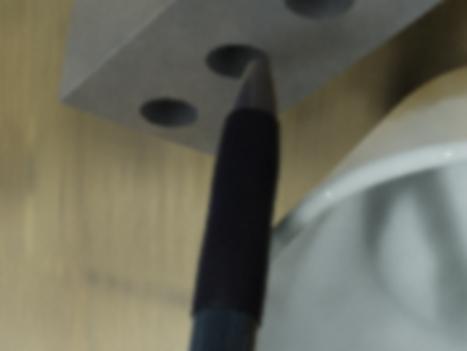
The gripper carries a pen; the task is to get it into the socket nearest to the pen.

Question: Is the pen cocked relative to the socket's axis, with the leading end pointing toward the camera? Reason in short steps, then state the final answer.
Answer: If it were straight, the pen would be seen about 58° from end-on
It's seen about 50° from end-on
Its tail end leans 58 - 50 = 8° toward the camera, so its leading end points away from the camera
=> no

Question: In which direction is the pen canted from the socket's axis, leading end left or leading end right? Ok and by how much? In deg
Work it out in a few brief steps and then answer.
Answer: Leading end at (260,64)
50 mm back along its center line: (227,304)
If it were straight, that would be at (252,322)
The difference has a component of 25.7 px left
At about 6.47 px/mm, that's 25.7 / 6.47 = 4.0 mm
Its tail end leans asin(4.0 / 50) = 5° that way, so its leading end points right
=> right, 5 degrees

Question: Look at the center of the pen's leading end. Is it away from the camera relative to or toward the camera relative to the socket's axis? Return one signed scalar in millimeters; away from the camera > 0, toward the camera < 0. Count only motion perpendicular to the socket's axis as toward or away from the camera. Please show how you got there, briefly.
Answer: Leading end at (260,64), socket at (238,61)
Gap along the axis ≈ 1.3 mm
Pushed straight in, it lands at (260,58)
Its miss has a component of 3.8 px toward the camera
Scale that way ≈ 2.82 px/mm
Offset = 3.8 / 2.82 = 1.3 mm
=> -1.3

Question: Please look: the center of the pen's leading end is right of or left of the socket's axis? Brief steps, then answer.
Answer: Leading end at (260,64), socket at (238,61)
Gap along the axis ≈ 1.3 mm
Pushed straight in, it lands at (260,58)
Its miss has a component of 22.1 px right
Scale that way ≈ 5.42 px/mm
Offset = 22.1 / 5.42 = 4.1 mm
=> right

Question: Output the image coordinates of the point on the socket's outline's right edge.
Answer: (271,63)

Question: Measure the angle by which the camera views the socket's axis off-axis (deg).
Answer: 58 degrees
